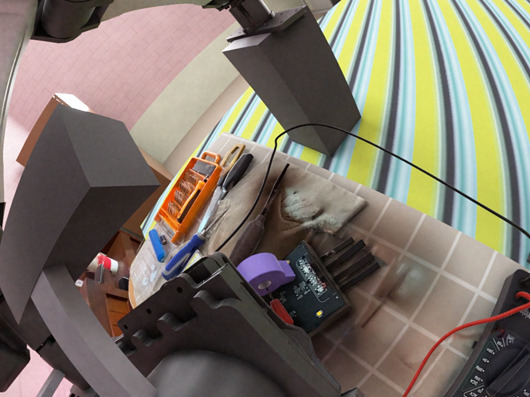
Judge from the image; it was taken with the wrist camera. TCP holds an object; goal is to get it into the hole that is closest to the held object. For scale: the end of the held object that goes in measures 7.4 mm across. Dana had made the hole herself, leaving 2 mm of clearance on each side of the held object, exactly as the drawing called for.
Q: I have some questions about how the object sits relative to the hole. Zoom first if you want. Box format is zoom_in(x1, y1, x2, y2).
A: zoom_in(230, 250, 330, 350)
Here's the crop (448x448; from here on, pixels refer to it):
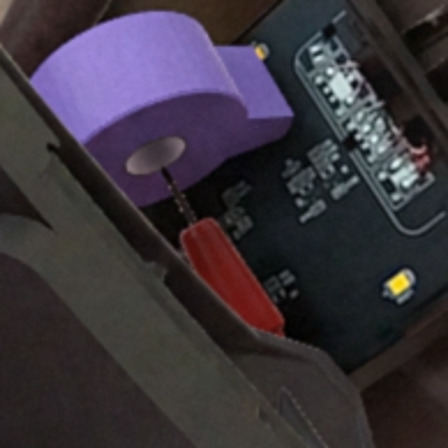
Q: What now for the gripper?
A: Tilt the object's rear end 2.7° left and 15.5° to the near side, pivoting on its leading end. Move the object 1.9 mm to the near side. Then slide it straight in.
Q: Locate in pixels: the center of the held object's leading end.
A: (160, 164)
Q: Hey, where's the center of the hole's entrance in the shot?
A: (155, 156)
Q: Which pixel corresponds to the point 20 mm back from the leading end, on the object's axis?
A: (214, 259)
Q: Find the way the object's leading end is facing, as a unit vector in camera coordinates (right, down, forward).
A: [-0.47, -0.74, 0.48]
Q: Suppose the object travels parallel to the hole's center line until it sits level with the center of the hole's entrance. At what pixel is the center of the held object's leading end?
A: (158, 159)
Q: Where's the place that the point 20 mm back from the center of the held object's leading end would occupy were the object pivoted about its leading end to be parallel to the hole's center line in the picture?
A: (206, 255)
